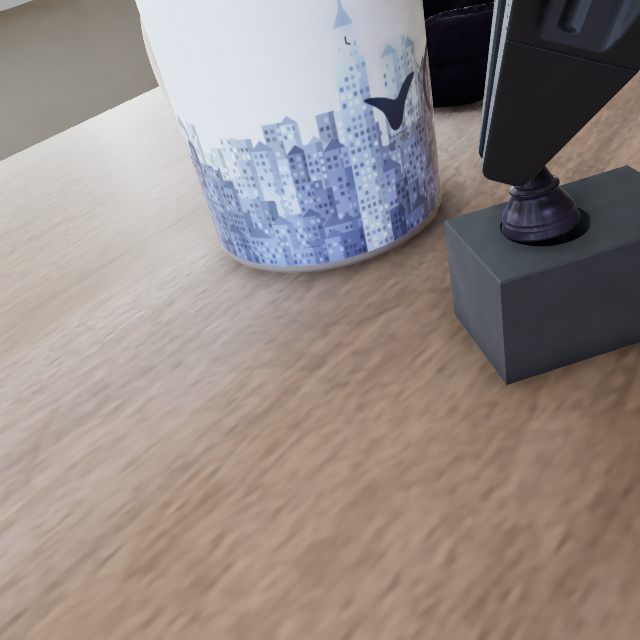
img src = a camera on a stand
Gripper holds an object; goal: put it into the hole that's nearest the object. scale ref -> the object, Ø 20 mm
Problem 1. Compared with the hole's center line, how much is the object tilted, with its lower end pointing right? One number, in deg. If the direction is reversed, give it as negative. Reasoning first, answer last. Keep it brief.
Lower end at [540, 223]
10 mm back along its center line: [534, 188]
If it were straight, that would be at [539, 189]
The difference has a component of 5.1 px left
At about 4.1 px/mm, that's 5.1 / 4.1 = 1.2 mm
Its tail end leans asin(1.2 / 10) = 7° that way, so its lower end points right
=> 7

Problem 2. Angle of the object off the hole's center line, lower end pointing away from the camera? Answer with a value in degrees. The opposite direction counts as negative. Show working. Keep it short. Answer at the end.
If it were straight, the object would be seen about 60° from end-on
It's seen about 64° from end-on
Its tail end leans 64 - 60 = 4° away from the camera, so its lower end points toward the camera
=> -4

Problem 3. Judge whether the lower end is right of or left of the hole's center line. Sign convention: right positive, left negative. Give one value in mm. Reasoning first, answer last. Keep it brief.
Lower end at [540, 223], hole at [544, 223]
Gap along the axis ≈ 1.3 mm
Pushed straight in, it lands at [540, 227]
Its miss has a component of 4.4 px left
Scale that way ≈ 3.95 px/mm
Offset = 4.4 / 3.95 = 1.1 mm
=> -1.1

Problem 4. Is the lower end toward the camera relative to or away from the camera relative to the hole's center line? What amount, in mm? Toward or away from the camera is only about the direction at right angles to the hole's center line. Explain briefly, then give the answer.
Lower end at [540, 223], hole at [544, 223]
Gap along the axis ≈ 1.3 mm
Pushed straight in, it lands at [540, 227]
Its miss has a component of 4.1 px toward the camera
Scale that way ≈ 1.89 px/mm
Offset = 4.1 / 1.89 = 2.2 mm
=> toward, 2.2 mm

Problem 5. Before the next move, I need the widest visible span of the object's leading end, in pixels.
80 px

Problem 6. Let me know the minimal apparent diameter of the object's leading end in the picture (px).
33 px

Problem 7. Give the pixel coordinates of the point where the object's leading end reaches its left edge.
[501, 229]

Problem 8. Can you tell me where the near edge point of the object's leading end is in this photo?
[540, 241]

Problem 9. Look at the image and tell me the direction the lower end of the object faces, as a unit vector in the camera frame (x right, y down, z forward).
[0.31, 0.82, 0.48]

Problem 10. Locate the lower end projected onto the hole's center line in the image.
[544, 219]
